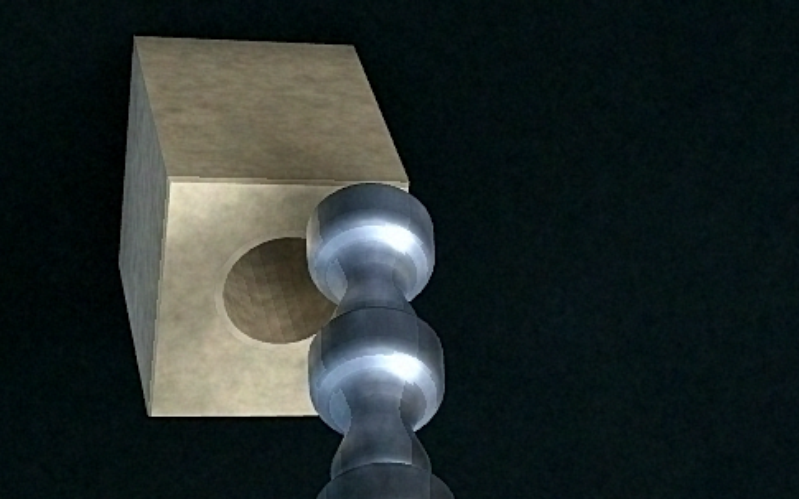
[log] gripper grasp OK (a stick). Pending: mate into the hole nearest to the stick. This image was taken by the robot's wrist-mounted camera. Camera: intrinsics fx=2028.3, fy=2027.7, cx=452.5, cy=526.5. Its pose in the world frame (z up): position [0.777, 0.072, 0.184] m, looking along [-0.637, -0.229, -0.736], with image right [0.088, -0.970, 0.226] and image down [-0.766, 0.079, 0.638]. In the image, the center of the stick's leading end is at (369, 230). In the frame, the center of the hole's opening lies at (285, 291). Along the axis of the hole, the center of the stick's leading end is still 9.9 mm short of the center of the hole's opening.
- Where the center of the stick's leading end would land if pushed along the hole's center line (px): (348, 172)
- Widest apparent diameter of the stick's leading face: 127 px
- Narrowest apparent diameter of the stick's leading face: 99 px
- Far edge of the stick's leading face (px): (385, 277)
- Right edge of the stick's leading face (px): (431, 218)
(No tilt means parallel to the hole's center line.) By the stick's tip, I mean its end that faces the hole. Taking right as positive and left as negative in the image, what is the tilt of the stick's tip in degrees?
10.9°
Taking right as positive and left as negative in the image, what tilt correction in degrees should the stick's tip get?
-10.9°
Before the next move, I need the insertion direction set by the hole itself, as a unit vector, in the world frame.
[0.00, 0.00, -1.00]
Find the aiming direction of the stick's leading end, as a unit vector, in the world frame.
[0.13, -0.16, -0.98]
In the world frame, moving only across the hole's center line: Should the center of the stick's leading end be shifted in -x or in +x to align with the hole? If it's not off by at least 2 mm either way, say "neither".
-x
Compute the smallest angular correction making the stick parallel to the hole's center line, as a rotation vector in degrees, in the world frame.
[9, 7, 0]
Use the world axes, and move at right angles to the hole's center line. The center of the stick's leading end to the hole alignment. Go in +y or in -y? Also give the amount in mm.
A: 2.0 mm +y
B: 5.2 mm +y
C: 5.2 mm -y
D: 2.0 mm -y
B
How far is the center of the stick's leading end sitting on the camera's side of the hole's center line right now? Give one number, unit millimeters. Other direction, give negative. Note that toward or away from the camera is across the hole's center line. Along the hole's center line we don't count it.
10.2
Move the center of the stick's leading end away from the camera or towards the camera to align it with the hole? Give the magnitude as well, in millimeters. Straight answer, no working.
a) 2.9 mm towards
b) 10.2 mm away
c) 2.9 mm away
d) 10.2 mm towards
b
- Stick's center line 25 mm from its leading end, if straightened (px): (433, 402)
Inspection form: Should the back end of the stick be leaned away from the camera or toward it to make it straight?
The back end should be leaned 4.2° toward the camera.
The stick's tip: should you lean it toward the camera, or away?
away
